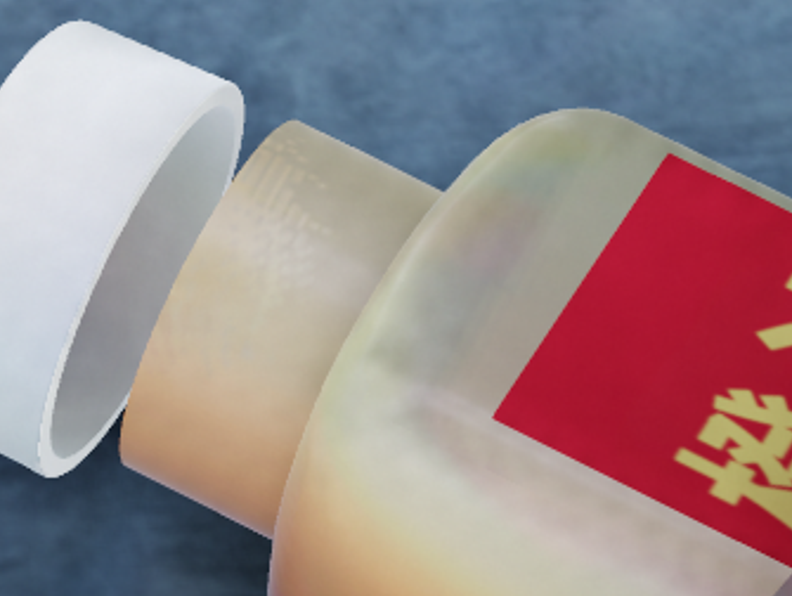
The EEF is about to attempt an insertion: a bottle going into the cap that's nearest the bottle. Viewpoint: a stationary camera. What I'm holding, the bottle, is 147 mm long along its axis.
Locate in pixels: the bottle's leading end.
[213, 293]
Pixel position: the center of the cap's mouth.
[143, 282]
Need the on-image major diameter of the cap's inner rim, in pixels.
392 px
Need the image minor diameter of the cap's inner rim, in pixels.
84 px
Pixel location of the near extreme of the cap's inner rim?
[104, 263]
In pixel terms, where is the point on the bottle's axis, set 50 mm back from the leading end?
[704, 538]
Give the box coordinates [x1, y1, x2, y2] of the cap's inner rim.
[49, 104, 235, 459]
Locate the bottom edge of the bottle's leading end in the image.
[127, 466]
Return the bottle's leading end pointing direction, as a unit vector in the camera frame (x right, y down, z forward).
[-0.88, -0.44, 0.19]
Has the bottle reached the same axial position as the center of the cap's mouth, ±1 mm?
No
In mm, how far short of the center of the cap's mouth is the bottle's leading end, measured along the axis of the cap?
6.0 mm
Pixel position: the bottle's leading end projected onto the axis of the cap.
[202, 310]
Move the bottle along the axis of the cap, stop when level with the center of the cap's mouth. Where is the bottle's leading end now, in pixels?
[154, 265]
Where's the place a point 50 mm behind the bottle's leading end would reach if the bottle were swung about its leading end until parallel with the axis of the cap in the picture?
[708, 530]
